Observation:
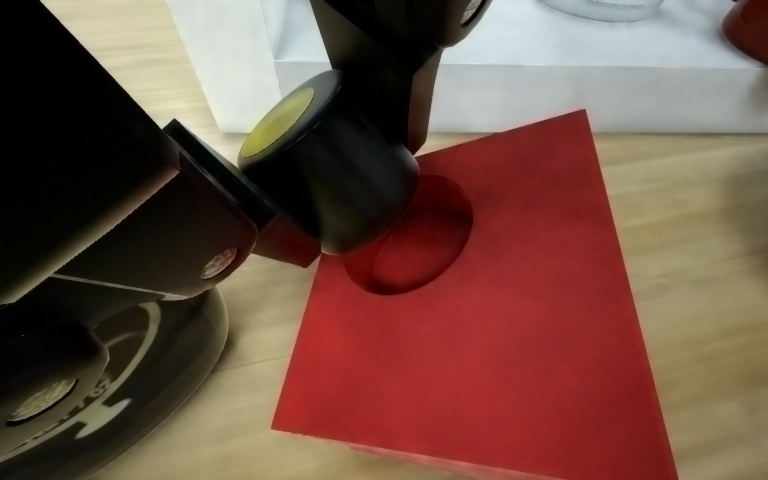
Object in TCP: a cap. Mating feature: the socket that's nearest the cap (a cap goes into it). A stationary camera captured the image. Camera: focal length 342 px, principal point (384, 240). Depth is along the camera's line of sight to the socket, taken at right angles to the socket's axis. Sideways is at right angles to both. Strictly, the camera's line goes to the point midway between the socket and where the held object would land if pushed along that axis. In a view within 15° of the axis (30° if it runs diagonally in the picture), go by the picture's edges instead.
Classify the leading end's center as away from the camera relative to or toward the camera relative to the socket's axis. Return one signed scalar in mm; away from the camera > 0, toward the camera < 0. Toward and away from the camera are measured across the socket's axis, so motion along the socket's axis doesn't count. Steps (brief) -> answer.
Leading end at (362, 200), socket at (402, 229)
Gap along the axis ≈ 8.2 mm
Pushed straight in, it lands at (378, 219)
Its miss has a component of 22.3 px away from the camera
Scale that way ≈ 2.71 px/mm
Offset = 22.3 / 2.71 = 8.2 mm
Answer: 8.2
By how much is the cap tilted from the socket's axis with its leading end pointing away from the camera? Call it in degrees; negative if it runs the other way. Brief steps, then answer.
If it were straight, the cap would be seen about 53° from end-on
It's seen about 59° from end-on
Its tail end leans 59 - 53 = 6° away from the camera, so its leading end points toward the camera
Answer: -6
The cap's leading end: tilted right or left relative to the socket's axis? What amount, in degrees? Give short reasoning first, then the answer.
Leading end at (362, 200)
20 mm back along its center line: (307, 139)
If it were straight, that would be at (312, 140)
The difference has a component of 3.0 px left
At about 4.85 px/mm, that's 3.0 / 4.85 = 0.6 mm
Its tail end leans asin(0.6 / 20) = 2° that way, so its leading end points right
Answer: right, 2°
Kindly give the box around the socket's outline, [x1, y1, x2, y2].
[342, 174, 473, 294]
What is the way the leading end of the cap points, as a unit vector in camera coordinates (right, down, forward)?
[0.54, 0.57, 0.62]
